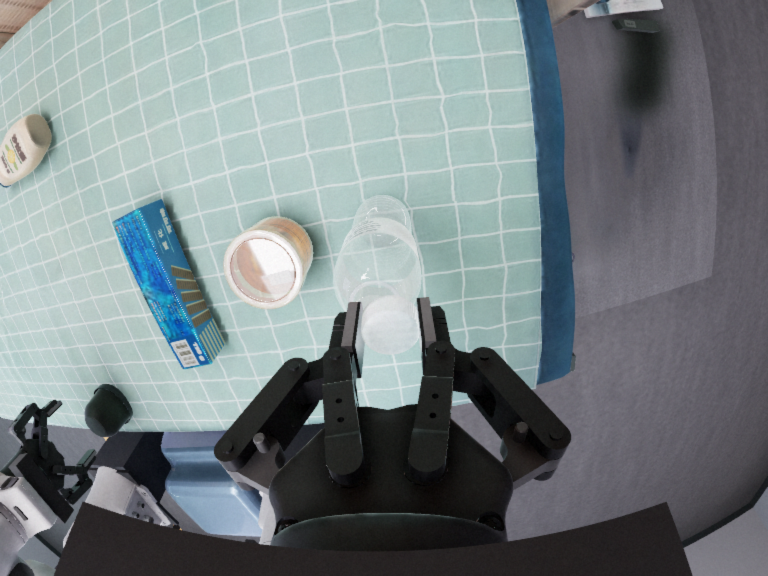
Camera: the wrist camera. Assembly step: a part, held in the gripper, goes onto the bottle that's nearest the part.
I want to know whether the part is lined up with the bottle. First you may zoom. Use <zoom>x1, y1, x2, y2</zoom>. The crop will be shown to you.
<zoom>290, 220, 450, 380</zoom>
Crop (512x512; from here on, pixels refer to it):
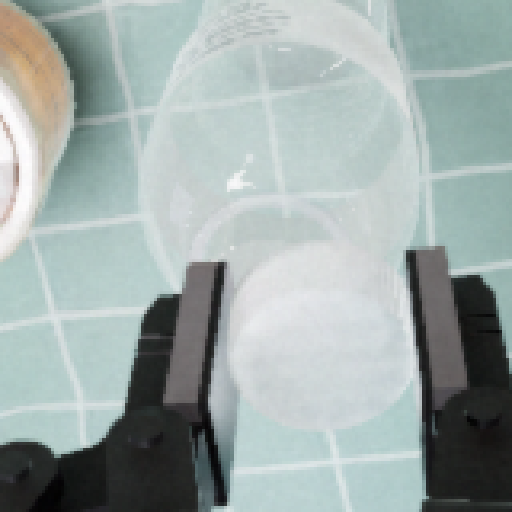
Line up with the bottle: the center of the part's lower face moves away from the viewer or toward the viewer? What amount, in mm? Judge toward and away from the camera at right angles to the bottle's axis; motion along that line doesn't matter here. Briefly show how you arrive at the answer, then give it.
Leading end at [320, 313], bottle at [269, 308]
Gap along the axis ≈ 4.8 mm
Pushed straight on, it lands at [320, 299]
Its miss has a component of 11.1 px toward the viewer
Scale that way ≈ 5.1 px/mm
Offset = 11.1 / 5.1 = 2.2 mm
Answer: 2.2 mm away
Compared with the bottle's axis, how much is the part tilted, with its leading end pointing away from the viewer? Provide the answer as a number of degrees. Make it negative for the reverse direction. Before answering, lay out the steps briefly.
If it were straight, the part would be seen about 29° from end-on
It's seen about 39° from end-on
Its tail end leans 39 - 29 = 10° away from the viewer, so its leading end points toward the viewer
Answer: -10
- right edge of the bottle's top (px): [345, 311]
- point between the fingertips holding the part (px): [321, 321]
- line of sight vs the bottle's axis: 29°
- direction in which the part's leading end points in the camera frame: [0.00, -0.56, 0.83]
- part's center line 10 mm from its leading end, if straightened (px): [320, 343]
